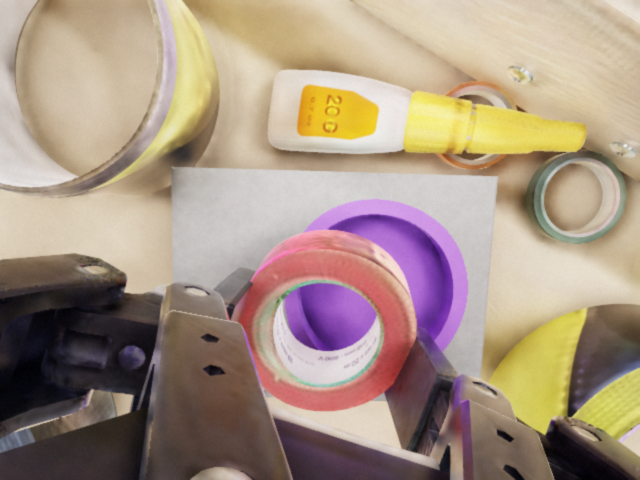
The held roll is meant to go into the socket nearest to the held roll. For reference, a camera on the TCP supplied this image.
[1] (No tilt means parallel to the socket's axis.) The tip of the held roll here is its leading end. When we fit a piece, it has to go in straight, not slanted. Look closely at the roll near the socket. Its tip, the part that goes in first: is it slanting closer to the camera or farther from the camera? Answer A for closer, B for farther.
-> A

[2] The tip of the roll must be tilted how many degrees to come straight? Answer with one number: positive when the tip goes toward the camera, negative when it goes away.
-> -10°

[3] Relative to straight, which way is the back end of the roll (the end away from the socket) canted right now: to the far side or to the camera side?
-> Far side

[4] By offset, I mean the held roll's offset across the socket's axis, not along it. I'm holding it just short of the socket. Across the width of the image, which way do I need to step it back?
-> To the right.

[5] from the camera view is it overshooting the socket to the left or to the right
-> to the left

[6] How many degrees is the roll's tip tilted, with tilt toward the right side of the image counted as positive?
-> 6°
